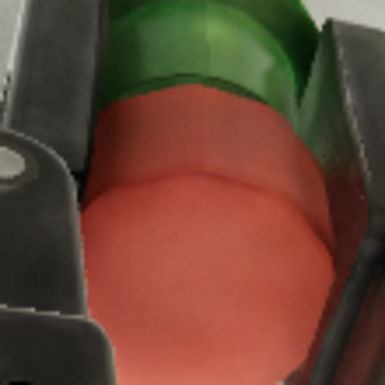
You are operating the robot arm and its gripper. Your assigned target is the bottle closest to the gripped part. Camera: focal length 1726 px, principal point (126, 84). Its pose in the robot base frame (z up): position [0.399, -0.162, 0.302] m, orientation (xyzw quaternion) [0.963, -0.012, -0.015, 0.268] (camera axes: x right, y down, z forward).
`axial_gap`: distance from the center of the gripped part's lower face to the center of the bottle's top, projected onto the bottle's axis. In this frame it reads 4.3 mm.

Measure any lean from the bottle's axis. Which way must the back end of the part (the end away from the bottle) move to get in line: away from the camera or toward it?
Away from the camera

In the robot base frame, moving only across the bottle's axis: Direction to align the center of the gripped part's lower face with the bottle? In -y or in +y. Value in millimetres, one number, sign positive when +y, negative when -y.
0.4

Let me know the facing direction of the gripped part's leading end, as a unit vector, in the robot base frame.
[-0.02, -0.07, -1.00]

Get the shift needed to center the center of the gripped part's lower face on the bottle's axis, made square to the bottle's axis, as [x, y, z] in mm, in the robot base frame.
[-0.2, 0.4, 0.0]

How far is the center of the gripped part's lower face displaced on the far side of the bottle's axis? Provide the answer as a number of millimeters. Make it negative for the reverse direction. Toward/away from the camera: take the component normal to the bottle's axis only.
0.4

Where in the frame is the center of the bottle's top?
(185, 172)

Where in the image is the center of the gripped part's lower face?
(187, 203)

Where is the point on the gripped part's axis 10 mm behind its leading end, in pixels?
(190, 266)

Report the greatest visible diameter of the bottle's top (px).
227 px

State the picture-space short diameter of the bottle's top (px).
187 px

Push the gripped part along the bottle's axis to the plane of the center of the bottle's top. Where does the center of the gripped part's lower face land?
(187, 176)
